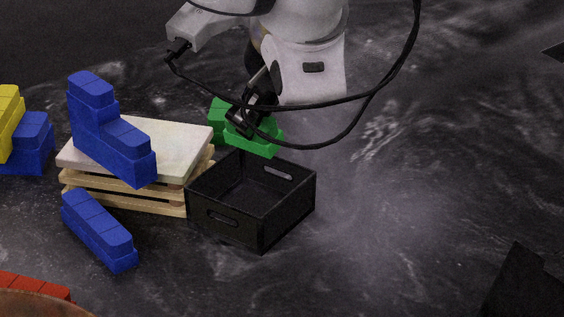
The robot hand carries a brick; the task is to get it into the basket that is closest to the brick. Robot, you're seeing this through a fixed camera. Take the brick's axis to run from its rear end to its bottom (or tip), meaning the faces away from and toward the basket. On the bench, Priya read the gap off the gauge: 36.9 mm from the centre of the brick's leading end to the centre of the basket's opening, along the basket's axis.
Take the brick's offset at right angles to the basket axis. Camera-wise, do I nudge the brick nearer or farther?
nearer
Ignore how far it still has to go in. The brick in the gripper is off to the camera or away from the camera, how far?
Away from the camera, 20.5 mm.
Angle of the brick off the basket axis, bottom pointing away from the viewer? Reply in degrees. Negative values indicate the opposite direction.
12
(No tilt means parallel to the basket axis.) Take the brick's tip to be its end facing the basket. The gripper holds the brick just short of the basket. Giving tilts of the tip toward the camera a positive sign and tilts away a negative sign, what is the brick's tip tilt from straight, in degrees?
-12°
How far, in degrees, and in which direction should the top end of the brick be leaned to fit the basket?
8° to the right
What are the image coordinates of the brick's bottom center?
(255, 142)
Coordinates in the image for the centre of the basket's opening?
(250, 179)
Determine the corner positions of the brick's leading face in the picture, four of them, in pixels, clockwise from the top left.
(240, 125), (285, 141), (270, 159), (225, 142)
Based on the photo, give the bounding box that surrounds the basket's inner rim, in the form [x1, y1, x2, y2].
[186, 144, 314, 217]
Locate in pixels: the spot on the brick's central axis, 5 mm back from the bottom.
(254, 139)
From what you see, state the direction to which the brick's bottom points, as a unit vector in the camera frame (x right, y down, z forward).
[0.14, 0.69, 0.71]
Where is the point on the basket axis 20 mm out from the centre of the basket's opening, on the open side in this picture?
(250, 164)
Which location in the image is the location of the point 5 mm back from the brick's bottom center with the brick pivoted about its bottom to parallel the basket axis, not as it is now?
(254, 138)
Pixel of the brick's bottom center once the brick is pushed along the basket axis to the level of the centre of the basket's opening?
(255, 168)
